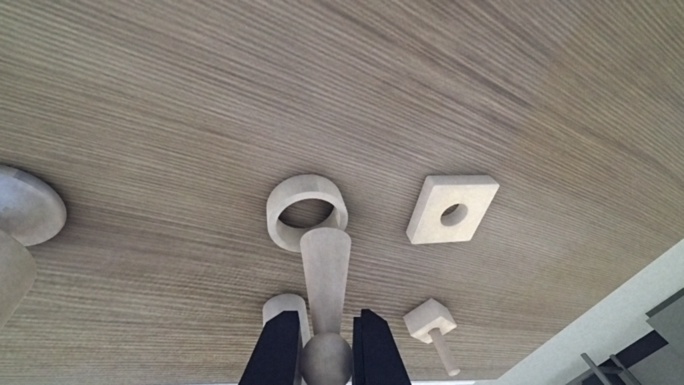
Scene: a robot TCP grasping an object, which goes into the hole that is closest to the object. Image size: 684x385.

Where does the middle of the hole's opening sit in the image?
(309, 224)
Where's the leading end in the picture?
(325, 241)
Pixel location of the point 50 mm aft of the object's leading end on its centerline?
(327, 355)
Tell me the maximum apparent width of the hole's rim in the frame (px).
65 px
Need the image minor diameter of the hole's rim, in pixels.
47 px
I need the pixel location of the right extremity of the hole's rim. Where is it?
(340, 217)
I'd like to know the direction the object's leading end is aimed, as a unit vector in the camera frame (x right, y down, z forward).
[-0.04, -0.73, 0.68]
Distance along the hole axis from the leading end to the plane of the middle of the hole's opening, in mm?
13.8 mm
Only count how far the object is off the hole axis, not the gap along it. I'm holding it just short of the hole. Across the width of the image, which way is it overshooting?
To the right.
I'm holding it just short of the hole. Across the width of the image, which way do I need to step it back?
To the left.
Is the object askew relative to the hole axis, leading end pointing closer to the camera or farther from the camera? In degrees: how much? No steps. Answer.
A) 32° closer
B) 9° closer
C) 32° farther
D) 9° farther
B
